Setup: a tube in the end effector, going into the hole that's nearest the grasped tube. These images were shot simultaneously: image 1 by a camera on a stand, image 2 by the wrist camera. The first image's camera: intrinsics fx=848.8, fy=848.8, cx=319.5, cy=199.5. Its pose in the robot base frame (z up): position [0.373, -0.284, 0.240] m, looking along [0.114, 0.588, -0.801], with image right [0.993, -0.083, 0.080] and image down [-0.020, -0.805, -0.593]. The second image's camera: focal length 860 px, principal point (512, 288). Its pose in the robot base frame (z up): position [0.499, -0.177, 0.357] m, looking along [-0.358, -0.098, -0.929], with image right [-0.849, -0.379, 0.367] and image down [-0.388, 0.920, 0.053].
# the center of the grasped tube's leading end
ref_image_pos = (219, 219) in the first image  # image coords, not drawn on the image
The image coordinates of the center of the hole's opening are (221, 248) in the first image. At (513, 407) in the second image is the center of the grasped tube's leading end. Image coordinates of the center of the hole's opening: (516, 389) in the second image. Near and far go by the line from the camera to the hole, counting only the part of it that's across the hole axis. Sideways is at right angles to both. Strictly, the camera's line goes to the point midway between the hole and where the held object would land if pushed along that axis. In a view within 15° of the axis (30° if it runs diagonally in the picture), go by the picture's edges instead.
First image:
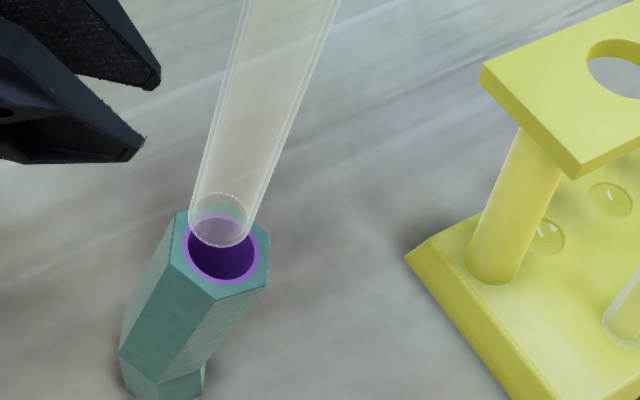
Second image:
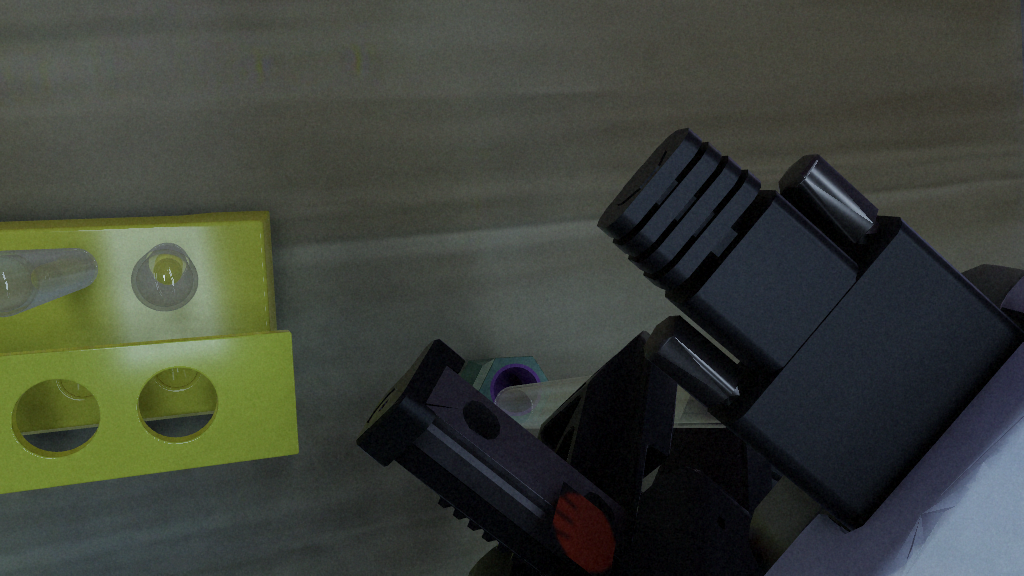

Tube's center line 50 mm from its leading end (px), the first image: (258, 100)
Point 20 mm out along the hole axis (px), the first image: (249, 205)
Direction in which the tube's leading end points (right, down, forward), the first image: [-0.25, 0.46, 0.85]
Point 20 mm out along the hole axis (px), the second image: (523, 388)
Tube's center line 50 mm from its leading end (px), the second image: (561, 404)
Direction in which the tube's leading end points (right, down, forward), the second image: [-0.28, 0.15, 0.95]
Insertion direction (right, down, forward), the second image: [-0.12, 0.14, 0.98]
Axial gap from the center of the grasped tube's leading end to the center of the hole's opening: 2.5 mm
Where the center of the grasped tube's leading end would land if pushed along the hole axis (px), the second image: (512, 407)
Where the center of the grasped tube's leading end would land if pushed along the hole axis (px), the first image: (216, 224)
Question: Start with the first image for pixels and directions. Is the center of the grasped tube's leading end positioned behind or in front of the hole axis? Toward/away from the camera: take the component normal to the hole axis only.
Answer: Behind
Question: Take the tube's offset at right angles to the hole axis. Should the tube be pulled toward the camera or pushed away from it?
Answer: pulled
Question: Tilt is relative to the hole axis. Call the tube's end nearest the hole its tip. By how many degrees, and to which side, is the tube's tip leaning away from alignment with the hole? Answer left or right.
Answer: 6 degrees, right
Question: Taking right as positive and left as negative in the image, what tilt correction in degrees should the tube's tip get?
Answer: -6°
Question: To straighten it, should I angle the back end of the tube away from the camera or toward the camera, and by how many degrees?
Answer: Away from the camera, 8 degrees
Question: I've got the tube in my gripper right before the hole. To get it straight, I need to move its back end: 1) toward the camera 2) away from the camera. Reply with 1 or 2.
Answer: 2
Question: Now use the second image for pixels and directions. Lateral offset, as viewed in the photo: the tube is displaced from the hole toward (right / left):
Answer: Left
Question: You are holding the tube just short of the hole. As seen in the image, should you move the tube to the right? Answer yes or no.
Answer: Yes
